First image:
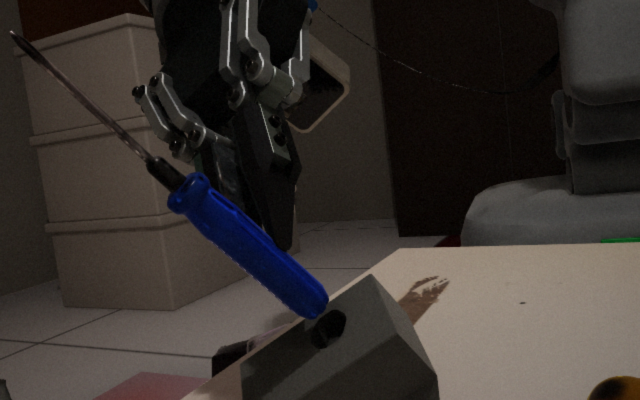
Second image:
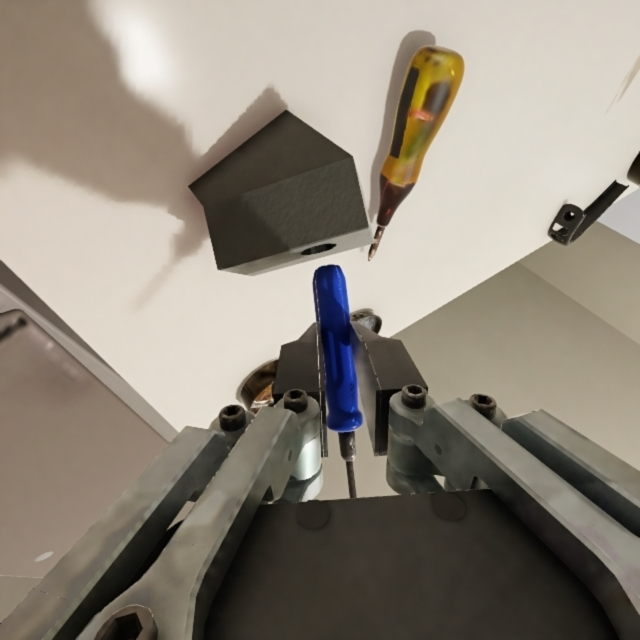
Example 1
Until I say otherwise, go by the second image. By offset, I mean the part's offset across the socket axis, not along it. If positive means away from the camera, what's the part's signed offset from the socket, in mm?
-2.3 mm
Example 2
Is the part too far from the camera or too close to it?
Too close to the camera, by 2.3 mm.
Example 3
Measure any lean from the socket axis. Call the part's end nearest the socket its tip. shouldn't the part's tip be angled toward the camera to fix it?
yes
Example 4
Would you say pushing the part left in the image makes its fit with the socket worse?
No
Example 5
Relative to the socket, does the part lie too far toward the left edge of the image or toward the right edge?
It lies too far toward the right edge.
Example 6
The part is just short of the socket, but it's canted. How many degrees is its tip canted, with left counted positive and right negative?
-6.3°
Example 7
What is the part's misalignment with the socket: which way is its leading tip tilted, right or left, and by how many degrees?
Right, 6.3 degrees
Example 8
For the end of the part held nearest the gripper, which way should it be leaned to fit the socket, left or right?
right
